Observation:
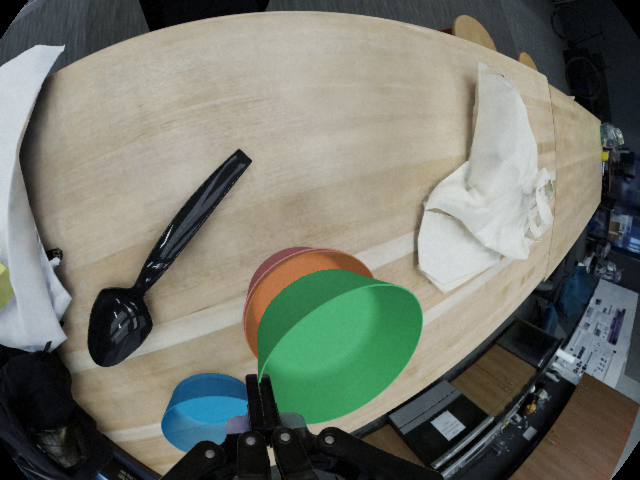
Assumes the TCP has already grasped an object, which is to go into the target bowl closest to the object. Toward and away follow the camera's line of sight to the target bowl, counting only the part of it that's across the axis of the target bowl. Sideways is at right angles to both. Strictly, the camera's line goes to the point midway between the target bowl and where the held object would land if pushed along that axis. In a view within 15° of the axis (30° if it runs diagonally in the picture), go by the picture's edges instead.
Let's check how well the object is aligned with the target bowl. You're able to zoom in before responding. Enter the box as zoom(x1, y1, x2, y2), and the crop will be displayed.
zoom(160, 190, 400, 430)
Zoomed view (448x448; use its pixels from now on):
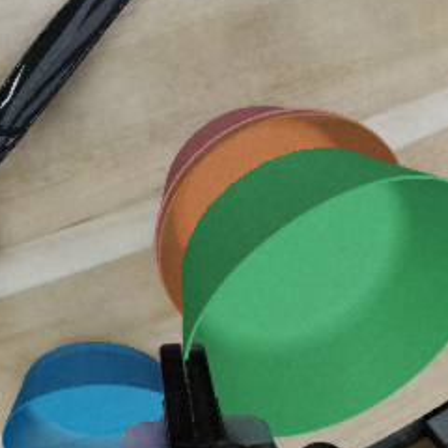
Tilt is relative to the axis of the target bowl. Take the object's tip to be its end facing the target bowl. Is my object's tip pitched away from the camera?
No.
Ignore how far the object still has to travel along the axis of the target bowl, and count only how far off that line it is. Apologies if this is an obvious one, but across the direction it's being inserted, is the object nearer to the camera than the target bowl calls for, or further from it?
nearer
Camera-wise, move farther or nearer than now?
Farther
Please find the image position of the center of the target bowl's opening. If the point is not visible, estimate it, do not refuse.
(294, 243)
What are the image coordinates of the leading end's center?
(296, 253)
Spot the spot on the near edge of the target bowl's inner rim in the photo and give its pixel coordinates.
(221, 145)
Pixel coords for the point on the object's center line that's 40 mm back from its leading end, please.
(347, 317)
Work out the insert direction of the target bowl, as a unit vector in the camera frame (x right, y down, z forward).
[-0.40, -0.24, 0.89]
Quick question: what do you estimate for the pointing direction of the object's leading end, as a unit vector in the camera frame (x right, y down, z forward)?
[-0.44, -0.32, 0.84]
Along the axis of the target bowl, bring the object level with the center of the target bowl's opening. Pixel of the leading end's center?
(282, 235)
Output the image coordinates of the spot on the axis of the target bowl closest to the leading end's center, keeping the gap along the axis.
(308, 261)
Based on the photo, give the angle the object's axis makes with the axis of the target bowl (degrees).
5.7°
